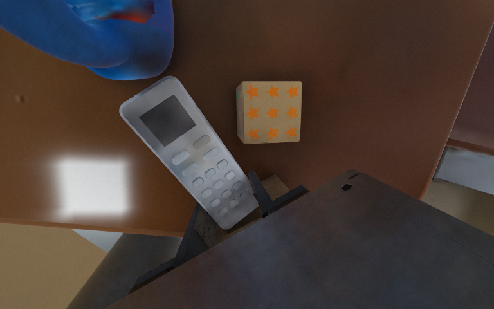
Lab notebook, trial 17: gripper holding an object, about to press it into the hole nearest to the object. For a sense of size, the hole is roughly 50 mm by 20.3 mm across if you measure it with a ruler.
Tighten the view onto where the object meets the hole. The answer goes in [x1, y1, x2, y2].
[90, 49, 350, 309]
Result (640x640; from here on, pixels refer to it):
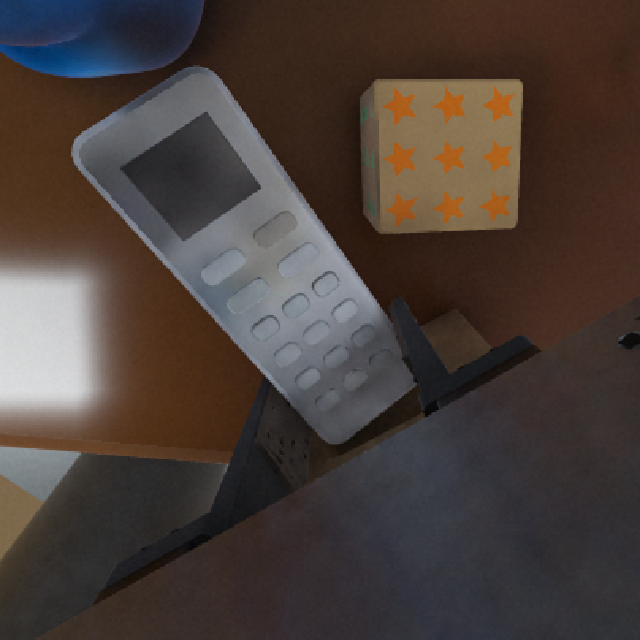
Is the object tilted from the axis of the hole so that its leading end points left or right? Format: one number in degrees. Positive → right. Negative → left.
7
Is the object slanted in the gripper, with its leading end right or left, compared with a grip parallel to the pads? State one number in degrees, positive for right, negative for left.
1
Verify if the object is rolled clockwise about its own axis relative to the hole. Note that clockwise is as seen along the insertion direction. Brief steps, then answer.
Across its leading end, its midline runs from (334, 437) to (417, 372)
Matched to the hole, that would run from (333, 432) to (420, 377)
So it's rolled about 9° counterclockwise
Final answer: No
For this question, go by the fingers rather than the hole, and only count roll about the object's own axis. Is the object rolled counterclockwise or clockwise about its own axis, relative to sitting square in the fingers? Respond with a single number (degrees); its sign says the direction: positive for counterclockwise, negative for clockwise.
12
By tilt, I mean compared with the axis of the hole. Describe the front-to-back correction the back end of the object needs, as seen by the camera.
Leaning away from the camera
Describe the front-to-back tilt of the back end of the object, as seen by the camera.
Leaning toward the camera
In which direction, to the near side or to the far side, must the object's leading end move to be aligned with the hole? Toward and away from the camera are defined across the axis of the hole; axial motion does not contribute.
Near side
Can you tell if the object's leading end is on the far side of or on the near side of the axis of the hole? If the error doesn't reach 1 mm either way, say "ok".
Far side
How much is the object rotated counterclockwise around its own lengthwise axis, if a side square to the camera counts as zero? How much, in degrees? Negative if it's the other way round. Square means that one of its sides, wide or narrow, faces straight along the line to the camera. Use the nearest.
-4
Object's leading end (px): (376, 404)
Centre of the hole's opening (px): (381, 417)
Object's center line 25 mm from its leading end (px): (343, 363)
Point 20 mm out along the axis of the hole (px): (358, 376)
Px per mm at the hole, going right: 2.6
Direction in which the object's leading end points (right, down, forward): [0.48, 0.75, 0.45]
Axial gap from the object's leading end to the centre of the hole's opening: 3.5 mm
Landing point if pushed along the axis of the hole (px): (380, 411)
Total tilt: 13 degrees
